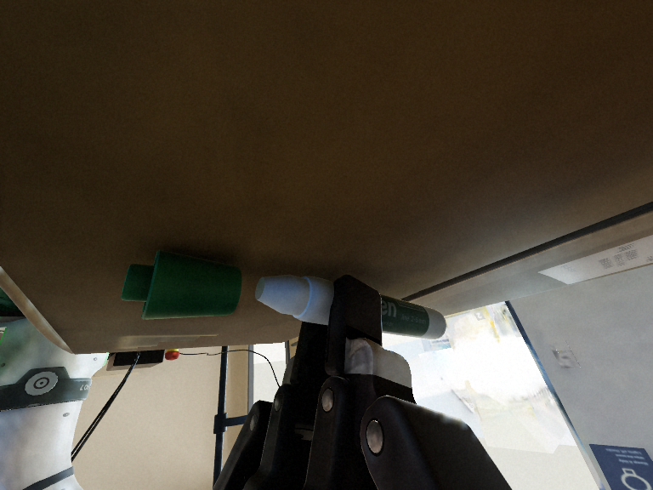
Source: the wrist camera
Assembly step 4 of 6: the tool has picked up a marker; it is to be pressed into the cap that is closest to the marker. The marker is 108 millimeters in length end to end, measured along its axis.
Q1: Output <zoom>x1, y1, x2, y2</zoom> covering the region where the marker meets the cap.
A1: <zoom>200, 210, 360, 370</zoom>
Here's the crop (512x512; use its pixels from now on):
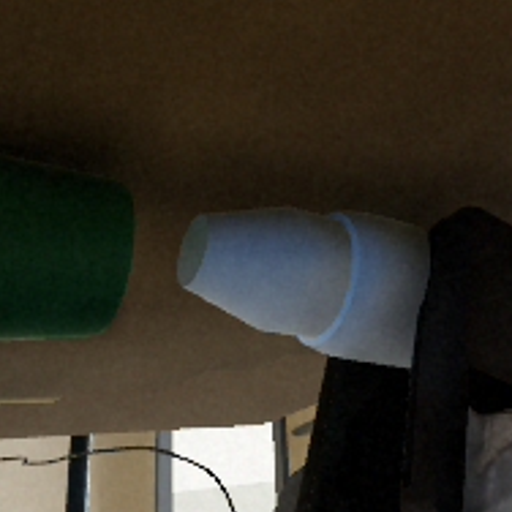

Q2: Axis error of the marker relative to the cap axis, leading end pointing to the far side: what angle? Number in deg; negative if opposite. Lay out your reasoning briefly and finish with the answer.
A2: Leading end at (192, 249)
30 mm back along its center line: (409, 295)
If it were straight, that would be at (405, 269)
The difference has a component of 7.7 px to the near side
At about 4.74 px/mm, that's 7.7 / 4.74 = 1.6 mm
Its rear end leans asin(1.6 / 30) = 3° that way, so its leading end points to the far side
=> 3

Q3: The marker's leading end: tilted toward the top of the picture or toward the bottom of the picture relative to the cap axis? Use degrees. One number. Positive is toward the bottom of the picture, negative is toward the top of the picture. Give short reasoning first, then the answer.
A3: Leading end at (192, 249)
30 mm back along its center line: (409, 295)
If it were straight, that would be at (405, 269)
The difference has a component of 25.4 px toward the bottom of the picture
At about 7.76 px/mm, that's 25.4 / 7.76 = 3.3 mm
Its rear end leans asin(3.3 / 30) = 6° that way, so its leading end points toward the top of the picture
=> -6

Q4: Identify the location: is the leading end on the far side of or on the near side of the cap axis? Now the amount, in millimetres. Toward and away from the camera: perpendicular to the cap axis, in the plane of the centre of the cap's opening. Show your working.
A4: Leading end at (192, 249), cap at (106, 256)
Gap along the axis ≈ 8.2 mm
Pushed straight in, it lands at (116, 242)
Its miss has a component of 7.7 px to the near side
Scale that way ≈ 3.05 px/mm
Offset = 7.7 / 3.05 = 2.5 mm
=> near side, 2.5 mm

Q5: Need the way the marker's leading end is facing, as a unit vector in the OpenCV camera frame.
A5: [-0.80, -0.30, -0.53]
